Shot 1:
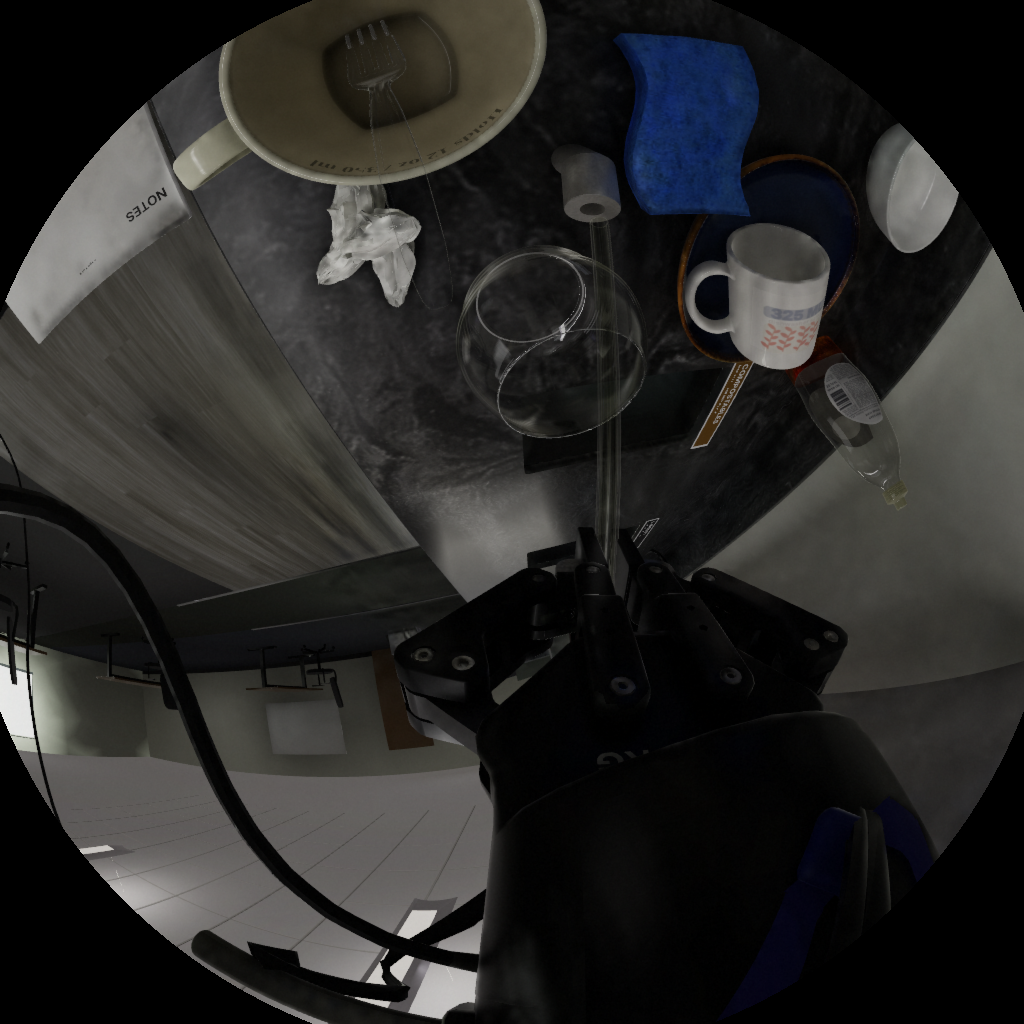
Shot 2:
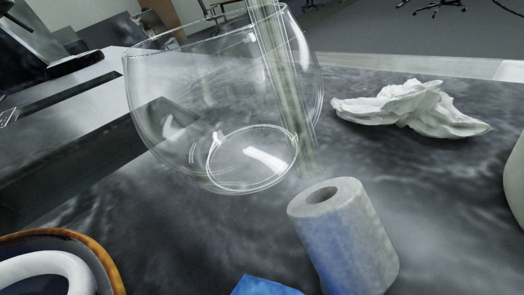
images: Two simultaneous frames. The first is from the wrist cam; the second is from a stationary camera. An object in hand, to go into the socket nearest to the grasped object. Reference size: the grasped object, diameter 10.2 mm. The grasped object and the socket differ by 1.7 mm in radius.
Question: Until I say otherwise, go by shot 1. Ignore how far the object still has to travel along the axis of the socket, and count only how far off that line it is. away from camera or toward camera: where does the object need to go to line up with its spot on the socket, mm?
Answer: away from camera, 2 mm

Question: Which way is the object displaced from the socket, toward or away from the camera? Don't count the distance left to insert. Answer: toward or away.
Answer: toward

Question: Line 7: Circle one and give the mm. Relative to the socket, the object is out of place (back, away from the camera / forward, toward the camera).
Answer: Forward, toward the camera, 2 mm

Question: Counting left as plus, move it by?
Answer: 3 mm

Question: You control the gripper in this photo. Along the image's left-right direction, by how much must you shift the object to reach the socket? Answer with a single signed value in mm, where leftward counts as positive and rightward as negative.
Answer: +3 mm

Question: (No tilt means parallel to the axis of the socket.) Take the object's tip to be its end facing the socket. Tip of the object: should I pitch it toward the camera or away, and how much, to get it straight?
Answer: Toward, 12°

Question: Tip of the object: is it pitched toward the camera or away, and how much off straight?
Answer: Away, 12°

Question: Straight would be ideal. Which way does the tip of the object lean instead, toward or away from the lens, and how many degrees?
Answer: Away from the lens, 12°
